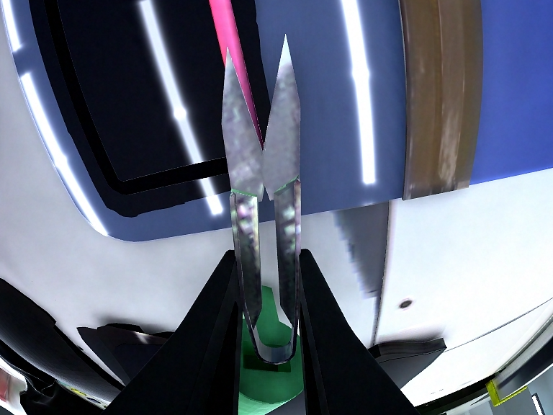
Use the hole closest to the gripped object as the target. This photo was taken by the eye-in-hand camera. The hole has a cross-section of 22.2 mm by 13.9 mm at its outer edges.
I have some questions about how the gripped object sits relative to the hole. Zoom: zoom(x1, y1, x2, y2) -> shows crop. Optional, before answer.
zoom(190, 175, 430, 415)
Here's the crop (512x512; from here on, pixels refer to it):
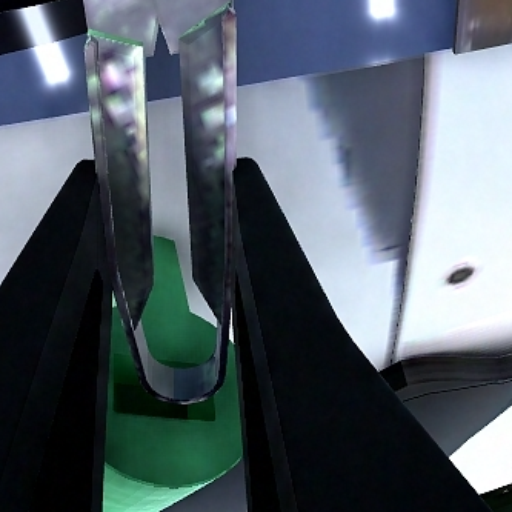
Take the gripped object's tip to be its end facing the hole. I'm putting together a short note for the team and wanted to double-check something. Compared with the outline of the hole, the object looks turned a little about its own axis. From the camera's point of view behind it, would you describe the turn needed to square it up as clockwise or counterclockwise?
Counterclockwise
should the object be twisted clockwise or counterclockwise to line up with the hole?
counterclockwise
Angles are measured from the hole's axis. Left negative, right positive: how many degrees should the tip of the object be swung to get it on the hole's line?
-22.2°
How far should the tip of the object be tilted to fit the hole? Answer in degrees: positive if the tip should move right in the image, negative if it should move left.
-22.2°
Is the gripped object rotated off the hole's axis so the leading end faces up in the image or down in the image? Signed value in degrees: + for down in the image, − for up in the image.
12.2
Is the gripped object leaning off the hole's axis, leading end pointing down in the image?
Yes
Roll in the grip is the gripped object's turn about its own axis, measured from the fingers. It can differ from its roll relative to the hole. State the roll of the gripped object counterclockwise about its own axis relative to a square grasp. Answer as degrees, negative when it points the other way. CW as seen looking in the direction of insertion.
1.4
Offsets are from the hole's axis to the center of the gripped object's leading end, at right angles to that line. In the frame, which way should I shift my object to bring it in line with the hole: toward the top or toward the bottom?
top
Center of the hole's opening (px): [164, 388]
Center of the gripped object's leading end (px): [183, 388]
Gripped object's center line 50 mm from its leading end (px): [171, 170]
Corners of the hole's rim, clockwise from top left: [113, 353], [210, 365], [216, 421], [113, 412]
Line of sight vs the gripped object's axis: 36.8°
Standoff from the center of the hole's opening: 12 mm
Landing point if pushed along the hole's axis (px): [163, 409]
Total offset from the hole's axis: 5 mm
